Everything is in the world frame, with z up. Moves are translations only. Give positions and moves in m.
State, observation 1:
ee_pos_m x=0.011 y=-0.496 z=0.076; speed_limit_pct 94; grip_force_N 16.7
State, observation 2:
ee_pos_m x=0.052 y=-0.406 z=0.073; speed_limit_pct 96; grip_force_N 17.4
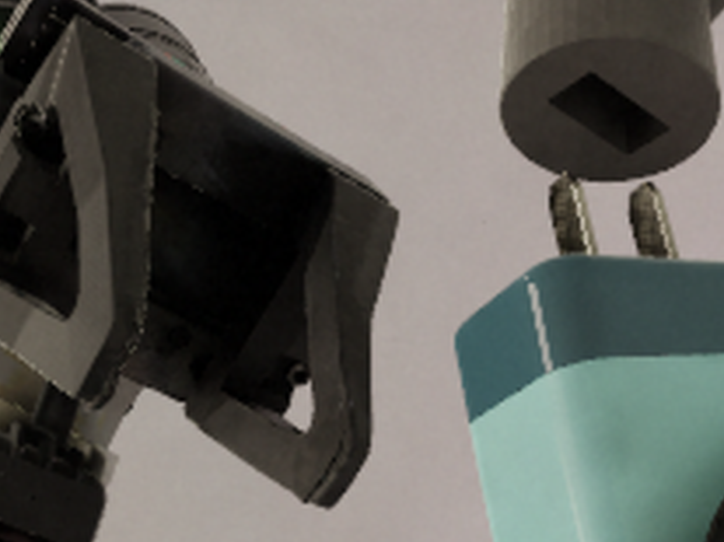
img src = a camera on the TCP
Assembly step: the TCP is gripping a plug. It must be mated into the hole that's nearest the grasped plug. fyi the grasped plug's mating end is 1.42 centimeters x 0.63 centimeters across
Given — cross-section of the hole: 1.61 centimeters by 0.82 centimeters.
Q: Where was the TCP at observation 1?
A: x=0.011 y=-0.496 z=0.076
